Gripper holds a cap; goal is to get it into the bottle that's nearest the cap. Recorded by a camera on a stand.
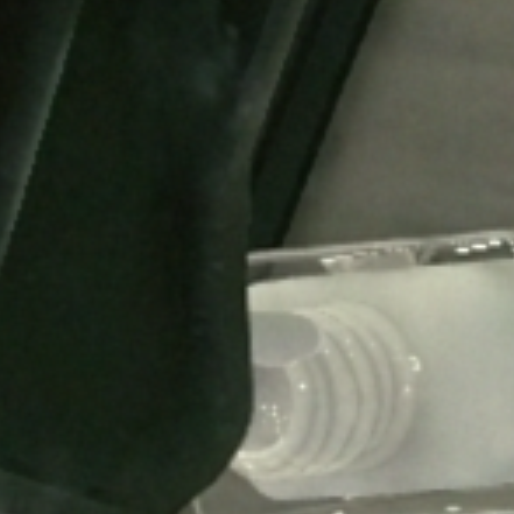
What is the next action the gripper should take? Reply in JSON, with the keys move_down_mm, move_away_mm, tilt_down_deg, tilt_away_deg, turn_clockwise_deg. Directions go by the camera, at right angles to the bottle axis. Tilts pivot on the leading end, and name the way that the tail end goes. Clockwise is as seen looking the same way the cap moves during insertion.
{"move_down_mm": 3.4, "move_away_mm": 6.4, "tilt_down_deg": 6, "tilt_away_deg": 2, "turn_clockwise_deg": 0}
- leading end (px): [311, 341]
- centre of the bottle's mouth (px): [248, 399]
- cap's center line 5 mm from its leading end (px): [269, 338]
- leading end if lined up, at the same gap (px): [243, 399]
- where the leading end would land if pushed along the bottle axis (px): [316, 340]
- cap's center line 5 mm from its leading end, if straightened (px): [268, 346]
